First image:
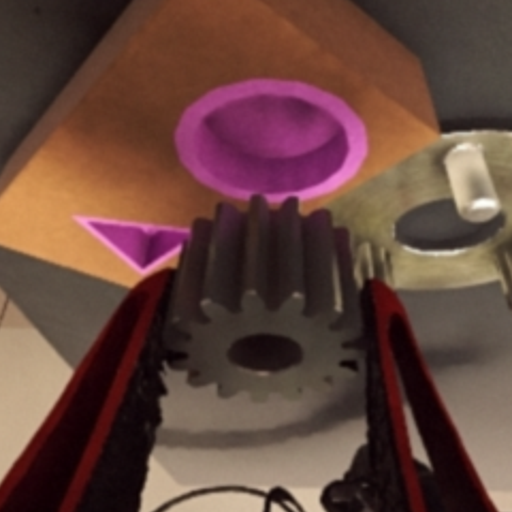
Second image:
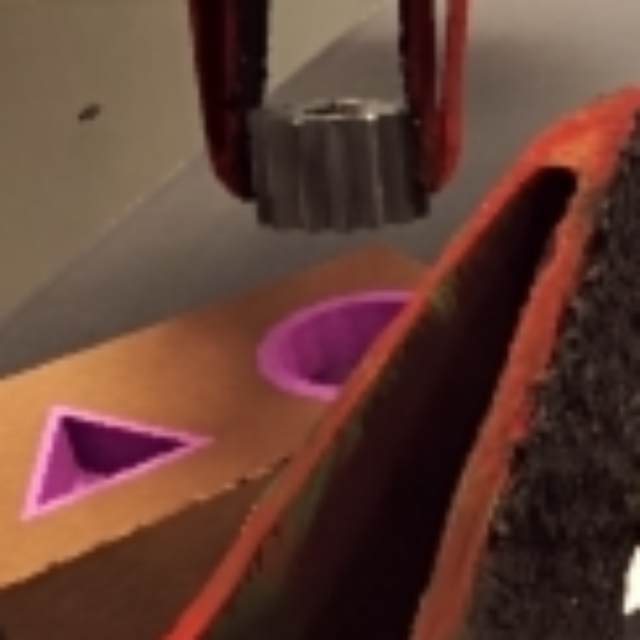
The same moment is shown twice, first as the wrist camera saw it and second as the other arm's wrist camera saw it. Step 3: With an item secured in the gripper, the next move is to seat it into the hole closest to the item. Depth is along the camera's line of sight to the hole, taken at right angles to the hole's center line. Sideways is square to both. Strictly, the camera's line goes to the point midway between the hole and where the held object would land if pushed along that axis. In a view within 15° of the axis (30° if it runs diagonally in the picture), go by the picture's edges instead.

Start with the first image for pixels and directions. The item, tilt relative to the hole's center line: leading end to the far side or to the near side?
Far side
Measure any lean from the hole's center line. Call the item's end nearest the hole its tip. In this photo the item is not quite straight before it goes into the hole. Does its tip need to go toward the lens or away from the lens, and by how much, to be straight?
Toward the lens, 11°
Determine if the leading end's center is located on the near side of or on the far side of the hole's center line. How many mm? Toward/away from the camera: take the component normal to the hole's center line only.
Near side, 0.2 mm
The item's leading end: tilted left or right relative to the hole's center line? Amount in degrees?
0°
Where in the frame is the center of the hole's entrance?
[271, 149]
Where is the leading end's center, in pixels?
[268, 253]
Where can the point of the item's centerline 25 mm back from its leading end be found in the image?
[265, 353]
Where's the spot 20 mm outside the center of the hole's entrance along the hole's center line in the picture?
[268, 207]
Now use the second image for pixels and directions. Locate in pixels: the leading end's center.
[343, 216]
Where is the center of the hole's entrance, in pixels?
[367, 340]
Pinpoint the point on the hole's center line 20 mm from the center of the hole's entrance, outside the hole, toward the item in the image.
[351, 267]
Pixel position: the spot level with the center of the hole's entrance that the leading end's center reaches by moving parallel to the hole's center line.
[368, 340]
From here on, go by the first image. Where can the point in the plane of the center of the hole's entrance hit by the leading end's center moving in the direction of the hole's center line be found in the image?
[272, 149]
